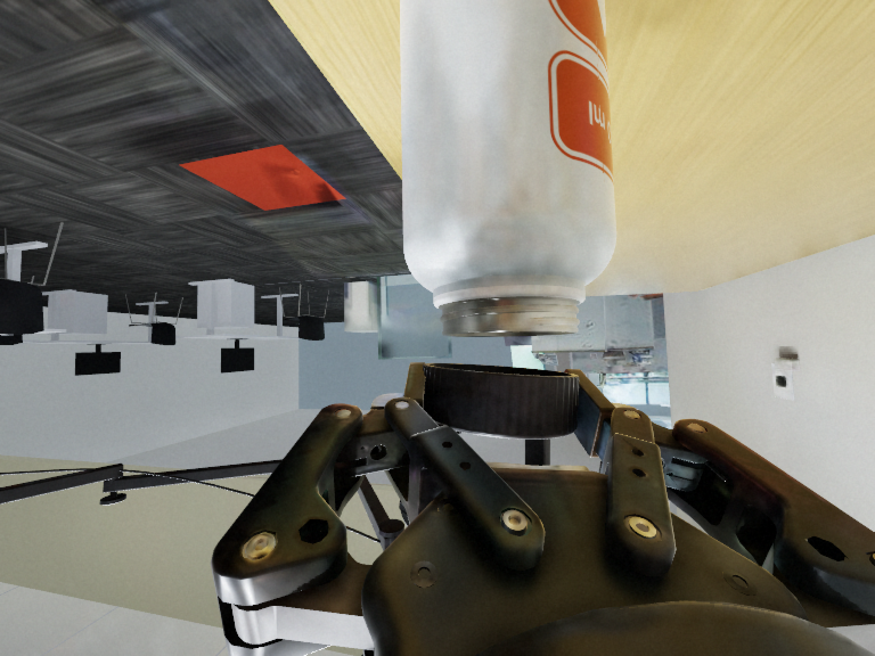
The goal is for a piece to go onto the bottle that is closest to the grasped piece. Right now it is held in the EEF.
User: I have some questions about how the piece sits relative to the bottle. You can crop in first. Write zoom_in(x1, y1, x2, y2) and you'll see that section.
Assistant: zoom_in(370, 230, 670, 530)
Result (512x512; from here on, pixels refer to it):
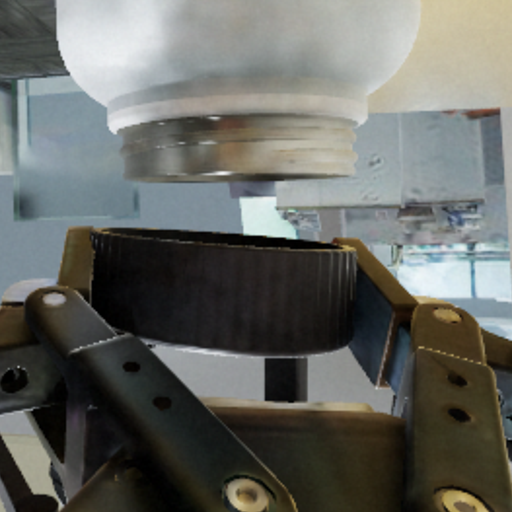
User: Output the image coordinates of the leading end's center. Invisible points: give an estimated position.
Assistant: (218, 236)
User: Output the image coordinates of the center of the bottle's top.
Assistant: (234, 178)
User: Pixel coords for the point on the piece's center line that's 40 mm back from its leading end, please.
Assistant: (209, 391)
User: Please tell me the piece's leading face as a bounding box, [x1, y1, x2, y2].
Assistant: [90, 226, 357, 250]
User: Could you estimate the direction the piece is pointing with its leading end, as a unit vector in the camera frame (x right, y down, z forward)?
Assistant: [0.07, -1.00, 0.05]
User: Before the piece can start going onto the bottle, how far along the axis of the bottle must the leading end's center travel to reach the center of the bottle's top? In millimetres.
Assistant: 15.1 mm
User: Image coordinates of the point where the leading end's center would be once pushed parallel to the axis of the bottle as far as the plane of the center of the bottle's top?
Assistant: (217, 179)
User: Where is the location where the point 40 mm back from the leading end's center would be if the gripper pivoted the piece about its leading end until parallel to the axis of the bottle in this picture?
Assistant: (222, 391)
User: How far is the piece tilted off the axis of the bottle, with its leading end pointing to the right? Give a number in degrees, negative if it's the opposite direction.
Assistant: 4
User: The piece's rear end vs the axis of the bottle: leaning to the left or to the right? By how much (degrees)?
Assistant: Left, 4 degrees
